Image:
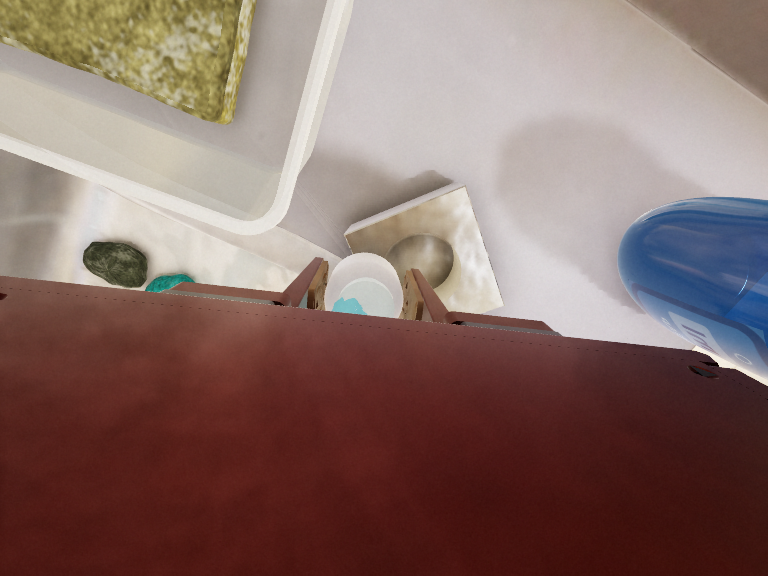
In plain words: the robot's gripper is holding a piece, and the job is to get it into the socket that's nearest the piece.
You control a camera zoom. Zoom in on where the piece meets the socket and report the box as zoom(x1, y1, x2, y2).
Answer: zoom(200, 130, 480, 410)
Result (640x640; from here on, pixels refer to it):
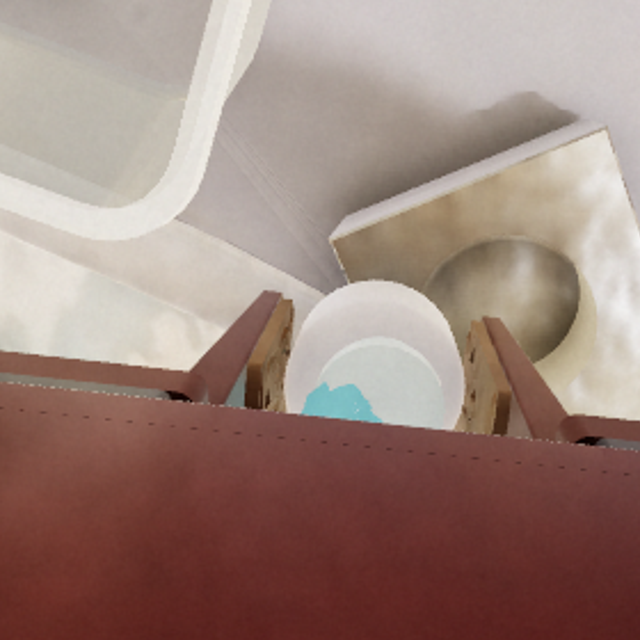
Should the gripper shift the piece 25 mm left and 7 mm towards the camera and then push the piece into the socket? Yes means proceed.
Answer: No. That move goes the wrong way. Tilt the piece's back end 4° left and 5° away from the camera, pivoting on its leading end. Shift the piece 25 mm right and 7 mm towards the camera. Then guide it straight in.
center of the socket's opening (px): [505, 326]
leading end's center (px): [376, 360]
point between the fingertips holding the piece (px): [375, 366]
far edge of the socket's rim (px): [499, 410]
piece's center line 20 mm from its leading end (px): [375, 388]
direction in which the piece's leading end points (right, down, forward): [-0.04, -0.24, 0.97]
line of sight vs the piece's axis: 14°
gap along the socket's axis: 3 mm
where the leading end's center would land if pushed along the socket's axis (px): [377, 355]
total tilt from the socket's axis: 6°
